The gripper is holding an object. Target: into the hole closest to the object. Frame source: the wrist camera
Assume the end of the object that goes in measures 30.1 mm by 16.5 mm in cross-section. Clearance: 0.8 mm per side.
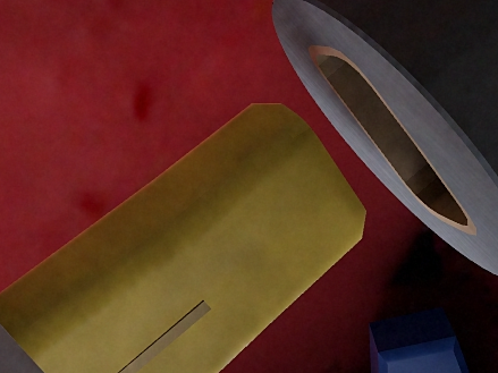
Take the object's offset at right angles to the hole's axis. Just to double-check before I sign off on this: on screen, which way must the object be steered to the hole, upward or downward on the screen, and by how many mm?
Downward, 4.1 mm
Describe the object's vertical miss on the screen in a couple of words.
Too far up
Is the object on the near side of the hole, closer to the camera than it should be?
No
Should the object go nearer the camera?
Yes
